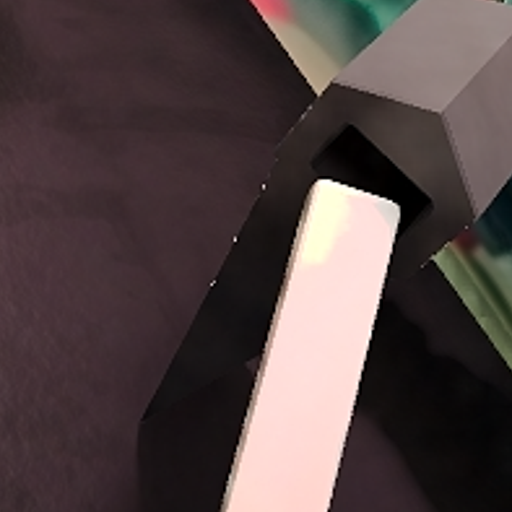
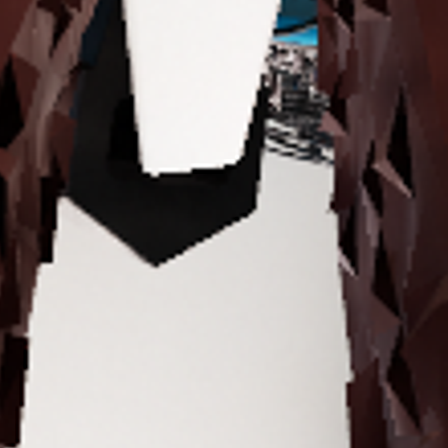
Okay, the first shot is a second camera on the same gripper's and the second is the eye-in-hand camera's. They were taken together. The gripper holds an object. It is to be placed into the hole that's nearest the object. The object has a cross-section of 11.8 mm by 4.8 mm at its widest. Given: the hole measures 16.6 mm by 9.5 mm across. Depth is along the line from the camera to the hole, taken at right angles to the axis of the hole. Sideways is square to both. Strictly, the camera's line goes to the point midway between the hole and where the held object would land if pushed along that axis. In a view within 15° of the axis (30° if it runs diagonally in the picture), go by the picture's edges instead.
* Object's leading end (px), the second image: (190, 149)
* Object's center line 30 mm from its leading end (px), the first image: (301, 405)
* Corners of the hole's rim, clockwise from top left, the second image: (115, 96), (238, 108), (228, 188), (104, 178)
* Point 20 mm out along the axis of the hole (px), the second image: (244, 168)
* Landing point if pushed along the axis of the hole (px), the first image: (369, 181)
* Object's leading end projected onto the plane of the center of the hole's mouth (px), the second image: (175, 144)
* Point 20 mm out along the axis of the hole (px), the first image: (301, 260)
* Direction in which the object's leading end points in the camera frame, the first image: [0.28, -0.91, 0.31]
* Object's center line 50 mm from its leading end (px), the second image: (196, 53)

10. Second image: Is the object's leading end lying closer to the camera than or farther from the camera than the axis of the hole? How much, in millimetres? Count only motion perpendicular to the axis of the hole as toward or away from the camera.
0 mm
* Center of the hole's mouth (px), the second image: (173, 142)

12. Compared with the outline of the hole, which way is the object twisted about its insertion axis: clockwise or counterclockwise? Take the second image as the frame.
It's twisted counterclockwise.
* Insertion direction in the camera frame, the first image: [0.55, -0.59, 0.60]
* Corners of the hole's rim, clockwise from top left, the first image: (345, 117), (439, 206), (394, 248), (305, 163)

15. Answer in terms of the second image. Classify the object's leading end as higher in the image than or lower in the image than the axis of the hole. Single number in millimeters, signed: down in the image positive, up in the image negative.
0

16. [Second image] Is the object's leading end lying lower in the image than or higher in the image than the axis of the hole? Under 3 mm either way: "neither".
neither
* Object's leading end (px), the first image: (355, 196)

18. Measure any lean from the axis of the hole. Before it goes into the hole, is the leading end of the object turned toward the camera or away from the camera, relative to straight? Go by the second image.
away

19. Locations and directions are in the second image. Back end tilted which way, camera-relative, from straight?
Toward the camera.
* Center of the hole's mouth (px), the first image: (370, 184)
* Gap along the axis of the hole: 4 mm
